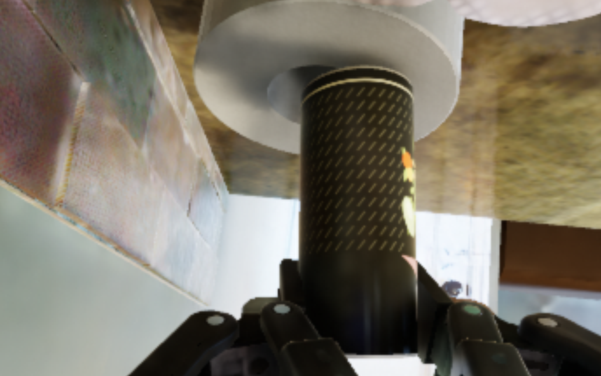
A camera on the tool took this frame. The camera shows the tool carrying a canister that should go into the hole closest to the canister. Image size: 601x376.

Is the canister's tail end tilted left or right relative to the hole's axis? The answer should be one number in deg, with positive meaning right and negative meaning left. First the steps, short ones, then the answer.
Leading end at (355, 96)
50 mm back along its center line: (357, 233)
If it were straight, that would be at (341, 230)
The difference has a component of 17.1 px right
At about 2.95 px/mm, that's 17.1 / 2.95 = 5.8 mm
Its tail end leans asin(5.8 / 50) = 7° that way, so its leading end points left
Final answer: 7
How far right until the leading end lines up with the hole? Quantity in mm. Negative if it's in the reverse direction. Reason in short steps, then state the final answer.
Leading end at (355, 96), hole at (321, 100)
Gap along the axis ≈ 2.9 mm
Pushed straight in, it lands at (356, 89)
Its miss has a component of 33.5 px right
Scale that way ≈ 2.71 px/mm
Offset = 33.5 / 2.71 = 12.4 mm
Final answer: -12.4
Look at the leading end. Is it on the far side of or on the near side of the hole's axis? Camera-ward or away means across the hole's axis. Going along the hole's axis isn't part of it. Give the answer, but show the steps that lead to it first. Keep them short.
Leading end at (355, 96), hole at (321, 100)
Gap along the axis ≈ 2.9 mm
Pushed straight in, it lands at (356, 89)
Its miss has a component of 14.0 px to the near side
Scale that way ≈ 1.58 px/mm
Offset = 14.0 / 1.58 = 8.9 mm
Final answer: near side
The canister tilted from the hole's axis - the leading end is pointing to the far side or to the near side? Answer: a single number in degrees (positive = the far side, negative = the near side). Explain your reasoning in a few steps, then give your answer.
If it were straight, the canister would be seen about 57° from end-on
It's seen about 62° from end-on
Its tail end leans 62 - 57 = 5° to the far side, so its leading end points to the near side
Final answer: -5
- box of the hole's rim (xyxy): [267, 65, 376, 128]
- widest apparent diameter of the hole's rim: 110 px
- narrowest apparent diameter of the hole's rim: 63 px
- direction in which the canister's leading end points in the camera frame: [0.01, -0.99, 0.11]
